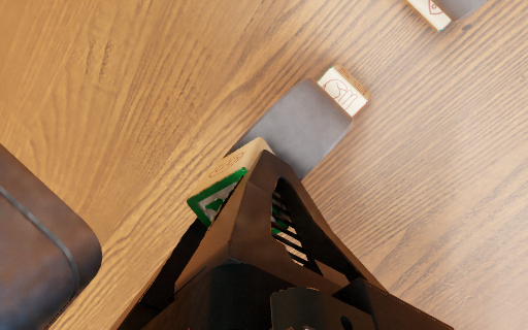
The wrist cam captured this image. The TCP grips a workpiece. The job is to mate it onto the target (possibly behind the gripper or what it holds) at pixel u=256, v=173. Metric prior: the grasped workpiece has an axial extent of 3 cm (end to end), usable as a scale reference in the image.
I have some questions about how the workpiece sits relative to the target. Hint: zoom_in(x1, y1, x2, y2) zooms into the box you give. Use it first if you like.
zoom_in(170, 100, 320, 250)
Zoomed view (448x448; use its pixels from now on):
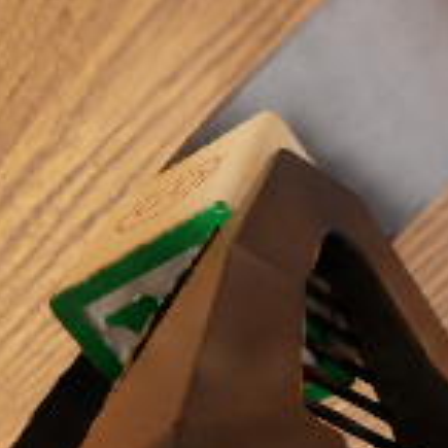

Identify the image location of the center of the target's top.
(259, 219)

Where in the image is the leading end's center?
(251, 231)

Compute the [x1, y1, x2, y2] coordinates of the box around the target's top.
[151, 105, 373, 328]

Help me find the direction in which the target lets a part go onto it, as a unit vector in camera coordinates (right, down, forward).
[0.34, -0.32, 0.89]

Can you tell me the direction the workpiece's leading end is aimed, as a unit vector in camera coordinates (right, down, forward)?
[0.19, -0.44, 0.88]

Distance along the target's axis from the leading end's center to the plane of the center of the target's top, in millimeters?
3.7 mm

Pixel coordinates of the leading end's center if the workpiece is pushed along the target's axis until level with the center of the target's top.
(260, 223)

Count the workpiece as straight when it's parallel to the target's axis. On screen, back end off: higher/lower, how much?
Lower, 6°

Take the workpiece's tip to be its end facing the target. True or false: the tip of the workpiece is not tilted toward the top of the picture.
False

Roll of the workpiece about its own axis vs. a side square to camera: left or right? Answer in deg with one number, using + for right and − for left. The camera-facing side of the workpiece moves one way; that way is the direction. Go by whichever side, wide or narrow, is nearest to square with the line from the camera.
32

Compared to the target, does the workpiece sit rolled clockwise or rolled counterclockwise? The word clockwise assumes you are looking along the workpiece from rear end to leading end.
clockwise

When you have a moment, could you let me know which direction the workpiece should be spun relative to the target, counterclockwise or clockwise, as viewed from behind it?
Counterclockwise

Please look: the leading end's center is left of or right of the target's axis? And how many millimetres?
right, 0.1 mm

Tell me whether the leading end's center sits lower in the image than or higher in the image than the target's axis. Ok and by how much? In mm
lower, 0.6 mm

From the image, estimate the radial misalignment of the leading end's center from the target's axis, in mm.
0.6 mm
